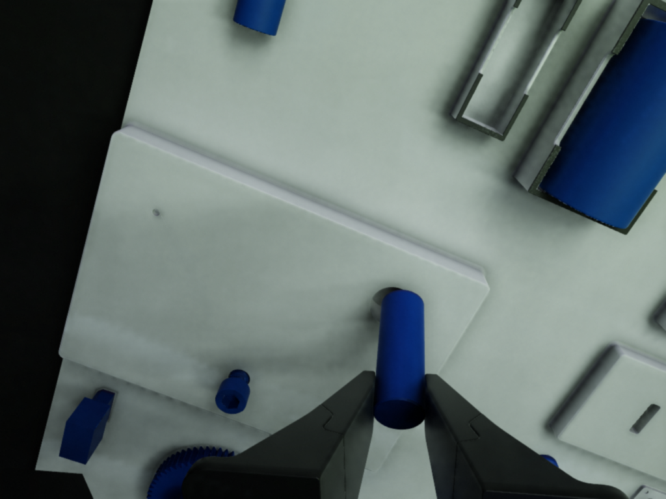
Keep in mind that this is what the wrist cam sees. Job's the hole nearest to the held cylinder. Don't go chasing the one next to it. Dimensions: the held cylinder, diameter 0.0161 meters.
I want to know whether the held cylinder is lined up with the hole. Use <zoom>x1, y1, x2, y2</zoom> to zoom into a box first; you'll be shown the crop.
<zoom>300, 240, 510, 450</zoom>
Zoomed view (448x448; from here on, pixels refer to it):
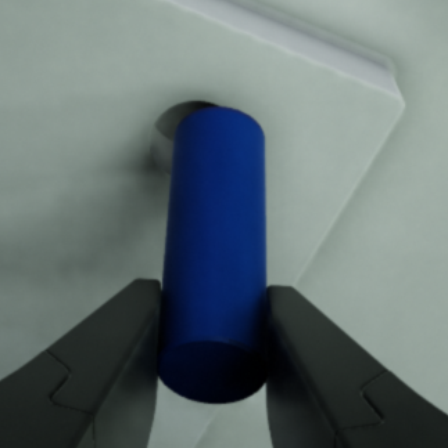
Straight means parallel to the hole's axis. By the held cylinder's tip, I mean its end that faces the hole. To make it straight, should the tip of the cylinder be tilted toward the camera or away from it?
The tip should be tilted 14° away from the camera.
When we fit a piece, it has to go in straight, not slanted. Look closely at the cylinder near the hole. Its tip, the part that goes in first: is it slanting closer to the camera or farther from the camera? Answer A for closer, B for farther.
A
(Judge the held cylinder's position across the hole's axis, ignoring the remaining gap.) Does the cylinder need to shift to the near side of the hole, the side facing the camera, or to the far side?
far
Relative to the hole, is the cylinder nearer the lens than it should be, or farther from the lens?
Nearer
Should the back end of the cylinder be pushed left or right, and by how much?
Right, 6°
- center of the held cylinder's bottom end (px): (219, 138)
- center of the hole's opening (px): (195, 142)
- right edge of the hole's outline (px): (242, 138)
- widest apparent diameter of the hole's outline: 93 px
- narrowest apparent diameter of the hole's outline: 79 px
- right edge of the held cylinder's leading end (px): (265, 137)
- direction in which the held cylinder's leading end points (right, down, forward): [0.13, -0.61, 0.78]
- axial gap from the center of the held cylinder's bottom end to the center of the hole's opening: 4.6 mm
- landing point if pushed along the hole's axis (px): (217, 125)
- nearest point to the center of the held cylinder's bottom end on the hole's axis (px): (196, 154)
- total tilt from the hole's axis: 15 degrees
